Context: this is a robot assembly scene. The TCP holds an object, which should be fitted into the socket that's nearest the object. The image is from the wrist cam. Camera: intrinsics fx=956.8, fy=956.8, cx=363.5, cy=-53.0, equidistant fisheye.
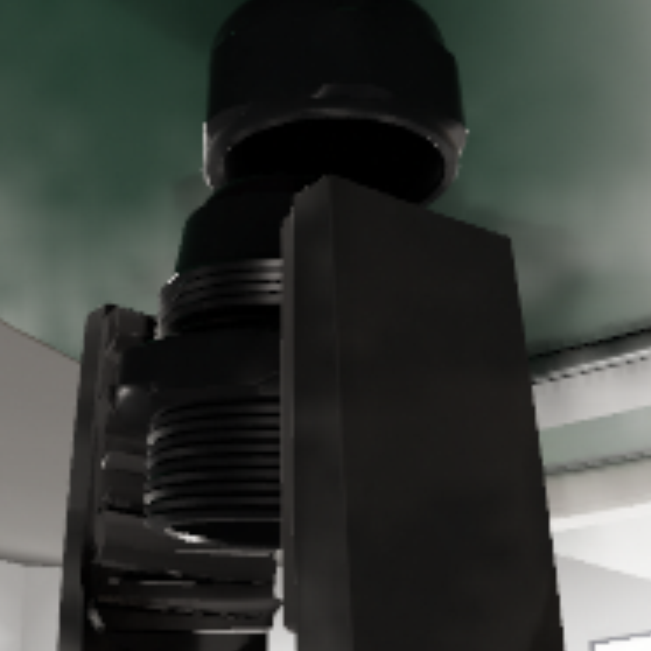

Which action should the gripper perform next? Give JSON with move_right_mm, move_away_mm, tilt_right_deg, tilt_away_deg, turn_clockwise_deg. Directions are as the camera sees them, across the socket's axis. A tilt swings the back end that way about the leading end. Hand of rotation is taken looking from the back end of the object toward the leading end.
{"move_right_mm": 7.0, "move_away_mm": 6.6, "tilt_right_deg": 1, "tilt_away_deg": 0, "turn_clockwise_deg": 0}

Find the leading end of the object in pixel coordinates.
[283, 207]

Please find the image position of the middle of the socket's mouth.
[332, 177]

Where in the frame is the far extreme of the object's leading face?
[286, 241]

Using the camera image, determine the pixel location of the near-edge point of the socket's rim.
[333, 118]

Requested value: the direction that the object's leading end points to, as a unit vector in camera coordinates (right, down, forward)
[-0.03, -0.74, 0.67]

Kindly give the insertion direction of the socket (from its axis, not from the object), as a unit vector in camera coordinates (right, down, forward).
[-0.05, -0.74, 0.67]

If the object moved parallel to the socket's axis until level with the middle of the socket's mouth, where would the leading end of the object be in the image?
[283, 156]

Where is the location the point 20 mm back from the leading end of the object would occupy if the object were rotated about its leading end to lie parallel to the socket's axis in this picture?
[285, 342]
